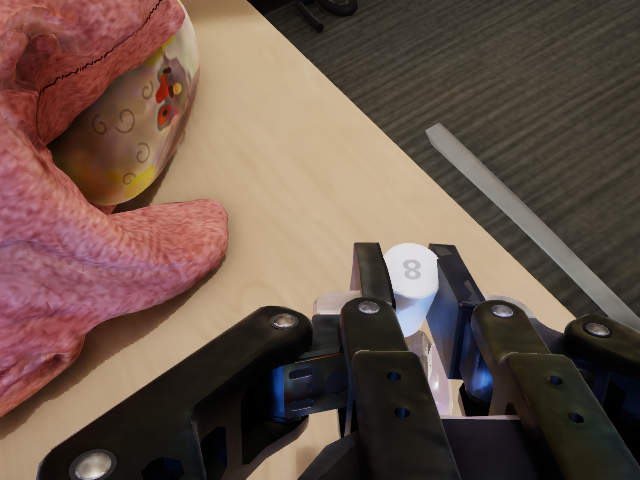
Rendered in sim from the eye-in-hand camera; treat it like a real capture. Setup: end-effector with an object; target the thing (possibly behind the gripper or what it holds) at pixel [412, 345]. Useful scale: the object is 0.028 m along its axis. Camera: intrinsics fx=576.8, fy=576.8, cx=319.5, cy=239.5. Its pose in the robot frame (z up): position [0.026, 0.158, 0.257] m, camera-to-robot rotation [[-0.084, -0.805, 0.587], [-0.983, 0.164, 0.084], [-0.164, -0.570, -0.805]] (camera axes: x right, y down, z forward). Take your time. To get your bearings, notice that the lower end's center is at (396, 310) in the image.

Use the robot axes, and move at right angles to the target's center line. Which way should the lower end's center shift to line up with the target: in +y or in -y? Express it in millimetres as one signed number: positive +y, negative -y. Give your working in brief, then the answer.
Move right ≈ 4.1 mm, along [-0.08, -1.00, 0.00]
Move away from the camera ≈ 2.8 mm, along [1.00, -0.08, 0.00]
y: 4.1 × -1.0 + 2.8 × -0.08 = -4.3 mm
=> -4.3
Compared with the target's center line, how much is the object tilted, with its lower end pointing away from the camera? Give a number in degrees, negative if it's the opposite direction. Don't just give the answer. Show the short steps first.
Lower end at (396, 310)
20 mm back along its center line: (407, 282)
If it were straight, that would be at (392, 277)
The difference has a component of 5.2 px towards the camera
At about 3.08 px/mm, that's 5.2 / 3.08 = 1.7 mm
Its rear end leans asin(1.7 / 20) = 5° that way, so its lower end points away from the camera
=> 5
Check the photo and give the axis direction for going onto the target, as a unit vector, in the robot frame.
[0.00, 0.00, -1.00]
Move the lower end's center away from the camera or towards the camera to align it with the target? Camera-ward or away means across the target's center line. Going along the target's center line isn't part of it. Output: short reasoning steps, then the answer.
Lower end at (396, 310), target at (412, 345)
Gap along the axis ≈ 31.9 mm
Pushed straight on, it lands at (401, 353)
Its miss has a component of 7.2 px towards the camera
Scale that way ≈ 2.63 px/mm
Offset = 7.2 / 2.63 = 2.7 mm
=> away
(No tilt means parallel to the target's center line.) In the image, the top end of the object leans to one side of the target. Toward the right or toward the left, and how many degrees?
Toward the right, 12°
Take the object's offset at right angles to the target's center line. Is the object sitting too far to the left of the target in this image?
Yes
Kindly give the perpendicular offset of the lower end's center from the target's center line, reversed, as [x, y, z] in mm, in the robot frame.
[2.4, -4.3, 0.0]
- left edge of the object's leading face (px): (367, 310)
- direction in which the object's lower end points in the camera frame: [-0.04, 0.51, 0.86]
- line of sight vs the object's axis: 25°
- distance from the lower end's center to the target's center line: 5.0 mm
